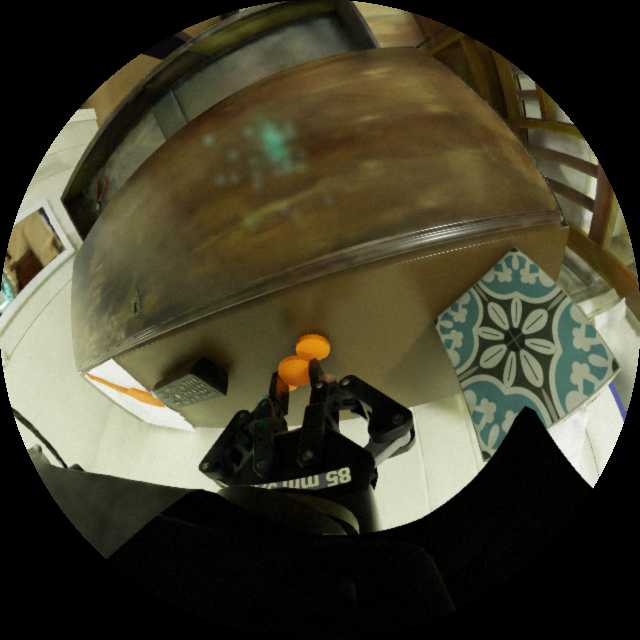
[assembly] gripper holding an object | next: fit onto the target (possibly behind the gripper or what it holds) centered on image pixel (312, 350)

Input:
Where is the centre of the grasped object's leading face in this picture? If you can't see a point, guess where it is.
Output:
(296, 368)
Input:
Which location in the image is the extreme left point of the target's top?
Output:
(295, 349)
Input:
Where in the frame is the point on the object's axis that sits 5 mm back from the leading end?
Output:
(296, 372)
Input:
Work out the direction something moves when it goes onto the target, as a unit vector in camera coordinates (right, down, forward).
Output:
[0.01, -0.68, 0.74]
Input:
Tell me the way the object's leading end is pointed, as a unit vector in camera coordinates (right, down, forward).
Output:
[-0.12, -0.49, 0.86]
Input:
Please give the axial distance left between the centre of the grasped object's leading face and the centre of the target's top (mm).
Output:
21.0 mm
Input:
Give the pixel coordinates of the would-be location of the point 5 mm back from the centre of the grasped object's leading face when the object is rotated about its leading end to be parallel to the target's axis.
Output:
(295, 373)
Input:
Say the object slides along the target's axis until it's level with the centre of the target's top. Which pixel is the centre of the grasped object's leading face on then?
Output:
(298, 350)
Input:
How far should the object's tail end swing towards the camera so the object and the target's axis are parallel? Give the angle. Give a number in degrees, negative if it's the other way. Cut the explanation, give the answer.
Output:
-13.6
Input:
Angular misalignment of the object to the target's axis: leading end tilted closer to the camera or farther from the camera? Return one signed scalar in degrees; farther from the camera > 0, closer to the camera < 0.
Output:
13.6
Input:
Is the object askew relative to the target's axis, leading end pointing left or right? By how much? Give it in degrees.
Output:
Left, 6.3°
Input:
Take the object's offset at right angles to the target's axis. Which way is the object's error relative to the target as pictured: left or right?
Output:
Left
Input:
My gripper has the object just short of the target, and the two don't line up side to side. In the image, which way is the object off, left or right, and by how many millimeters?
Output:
Left, 13.8 mm
